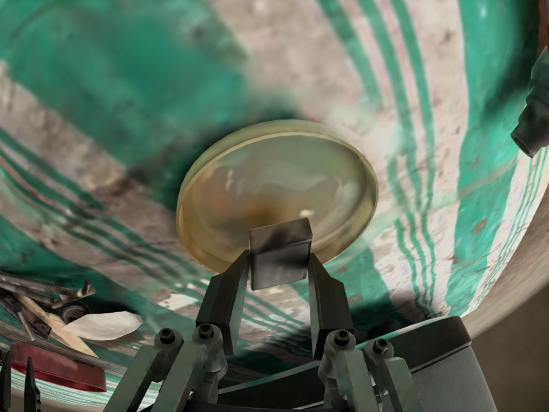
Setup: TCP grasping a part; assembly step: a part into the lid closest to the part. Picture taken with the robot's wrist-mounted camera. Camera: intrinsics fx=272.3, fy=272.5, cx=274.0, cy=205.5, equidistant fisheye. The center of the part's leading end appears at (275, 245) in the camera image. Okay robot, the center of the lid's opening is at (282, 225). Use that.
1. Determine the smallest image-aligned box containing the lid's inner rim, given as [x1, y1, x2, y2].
[179, 135, 376, 279]

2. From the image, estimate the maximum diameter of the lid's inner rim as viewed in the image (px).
201

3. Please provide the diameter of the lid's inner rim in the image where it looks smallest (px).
138

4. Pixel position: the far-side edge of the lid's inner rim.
(294, 274)

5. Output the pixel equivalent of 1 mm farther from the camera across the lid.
1.2

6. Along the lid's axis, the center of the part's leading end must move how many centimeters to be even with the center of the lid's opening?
0.29 cm

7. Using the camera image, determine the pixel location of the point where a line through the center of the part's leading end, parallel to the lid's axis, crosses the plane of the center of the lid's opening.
(274, 241)

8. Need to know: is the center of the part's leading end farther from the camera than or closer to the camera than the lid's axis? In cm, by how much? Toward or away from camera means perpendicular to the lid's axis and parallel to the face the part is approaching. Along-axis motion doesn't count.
1.18 cm farther

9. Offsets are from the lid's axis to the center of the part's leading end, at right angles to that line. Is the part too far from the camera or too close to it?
Too far from the camera, by 11.8 mm.

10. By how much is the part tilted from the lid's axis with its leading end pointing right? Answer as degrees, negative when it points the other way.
3

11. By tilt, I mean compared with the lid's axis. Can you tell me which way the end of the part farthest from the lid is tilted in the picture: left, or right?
Left
